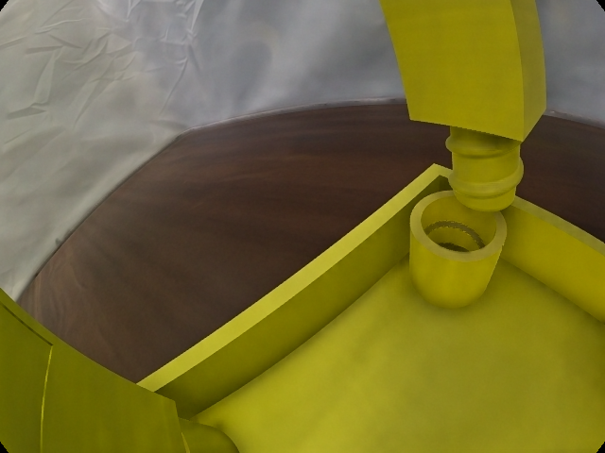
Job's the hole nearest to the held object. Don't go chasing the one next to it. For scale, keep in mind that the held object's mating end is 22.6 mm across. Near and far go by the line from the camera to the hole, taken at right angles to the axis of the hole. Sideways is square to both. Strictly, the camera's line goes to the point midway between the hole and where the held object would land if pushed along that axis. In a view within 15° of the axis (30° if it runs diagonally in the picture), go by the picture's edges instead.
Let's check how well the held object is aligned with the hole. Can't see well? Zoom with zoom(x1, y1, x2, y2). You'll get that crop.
zoom(265, 0, 605, 340)
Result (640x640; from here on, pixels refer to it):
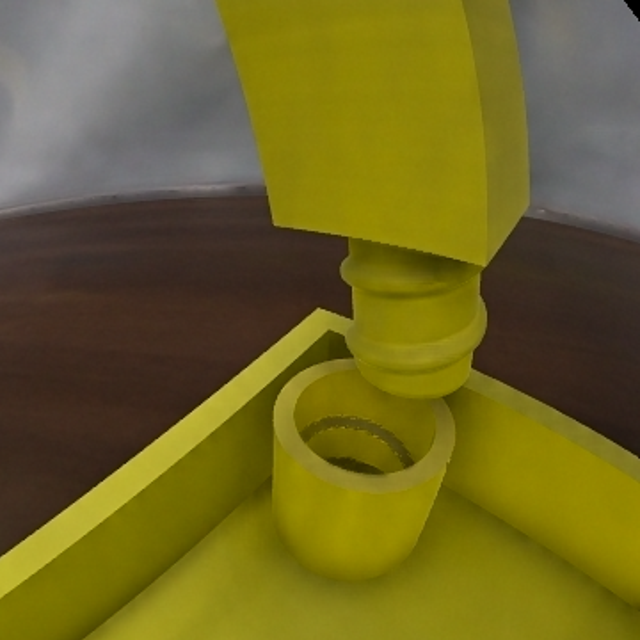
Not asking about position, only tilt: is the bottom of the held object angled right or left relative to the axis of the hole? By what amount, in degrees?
right, 4.5°
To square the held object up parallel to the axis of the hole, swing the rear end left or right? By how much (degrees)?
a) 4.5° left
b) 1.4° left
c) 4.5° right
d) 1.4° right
c
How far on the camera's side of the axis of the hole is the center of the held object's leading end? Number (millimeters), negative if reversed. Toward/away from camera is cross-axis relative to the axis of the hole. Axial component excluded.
-7.7
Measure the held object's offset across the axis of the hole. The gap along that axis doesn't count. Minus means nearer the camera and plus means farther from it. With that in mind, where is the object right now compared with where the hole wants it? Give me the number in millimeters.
+7.7 mm
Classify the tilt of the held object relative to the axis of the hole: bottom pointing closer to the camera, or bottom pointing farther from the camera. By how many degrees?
closer, 2.4°
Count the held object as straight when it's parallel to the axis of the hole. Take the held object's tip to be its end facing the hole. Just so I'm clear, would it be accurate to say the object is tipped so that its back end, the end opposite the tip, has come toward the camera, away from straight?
No
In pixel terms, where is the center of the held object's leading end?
(412, 361)
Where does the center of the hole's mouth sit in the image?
(365, 416)
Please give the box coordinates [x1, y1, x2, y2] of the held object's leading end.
[354, 330, 469, 400]
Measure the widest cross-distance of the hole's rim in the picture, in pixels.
143 px
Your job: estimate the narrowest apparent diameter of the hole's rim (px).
101 px
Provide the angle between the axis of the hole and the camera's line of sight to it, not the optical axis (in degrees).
48.1°
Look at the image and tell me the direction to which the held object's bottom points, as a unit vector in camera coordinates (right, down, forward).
[0.33, 0.76, 0.56]
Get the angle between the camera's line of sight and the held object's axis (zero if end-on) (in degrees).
57.4°
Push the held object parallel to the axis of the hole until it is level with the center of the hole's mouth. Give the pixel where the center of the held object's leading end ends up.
(406, 394)
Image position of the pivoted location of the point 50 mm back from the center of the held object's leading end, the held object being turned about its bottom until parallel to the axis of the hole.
(416, 31)
